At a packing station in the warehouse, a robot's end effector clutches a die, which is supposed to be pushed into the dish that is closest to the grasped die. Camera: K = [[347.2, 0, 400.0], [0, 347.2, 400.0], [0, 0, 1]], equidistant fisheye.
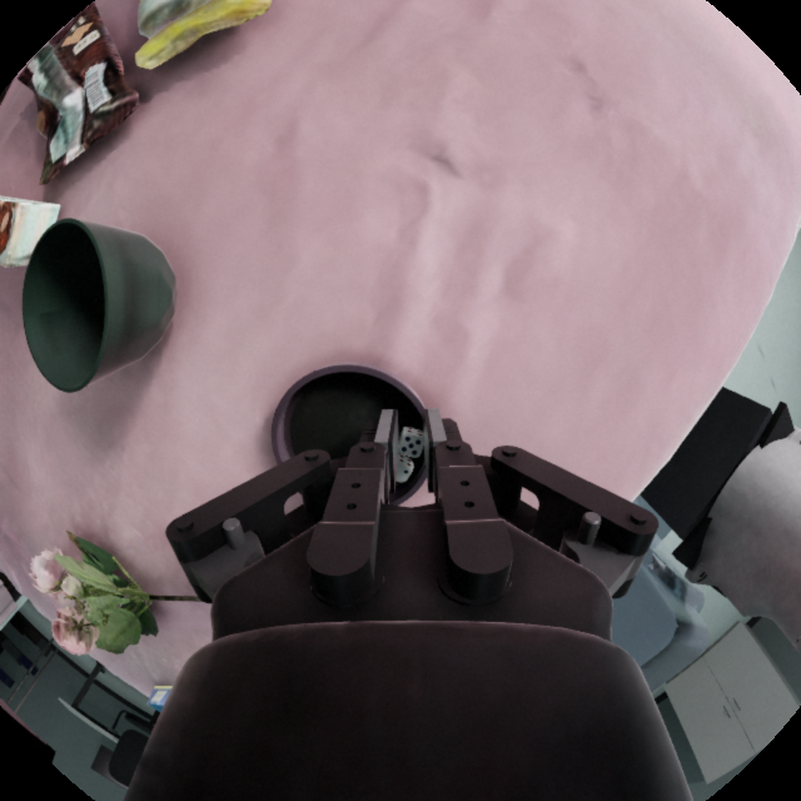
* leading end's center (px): x=411, y=438
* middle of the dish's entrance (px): x=350, y=447
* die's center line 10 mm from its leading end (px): x=411, y=445
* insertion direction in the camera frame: [0.02, -0.31, 0.95]
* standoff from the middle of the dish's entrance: 4 mm
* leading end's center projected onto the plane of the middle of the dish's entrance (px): x=411, y=435
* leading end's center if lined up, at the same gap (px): x=349, y=451
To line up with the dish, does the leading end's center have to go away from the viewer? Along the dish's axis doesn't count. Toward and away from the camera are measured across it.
yes
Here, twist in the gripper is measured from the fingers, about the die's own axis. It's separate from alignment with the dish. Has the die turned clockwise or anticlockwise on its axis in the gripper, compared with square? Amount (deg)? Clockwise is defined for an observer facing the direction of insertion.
20° clockwise
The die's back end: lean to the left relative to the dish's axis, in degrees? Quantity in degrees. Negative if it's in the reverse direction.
2
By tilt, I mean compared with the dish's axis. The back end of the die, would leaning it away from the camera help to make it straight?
Yes
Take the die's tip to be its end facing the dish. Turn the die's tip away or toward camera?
toward
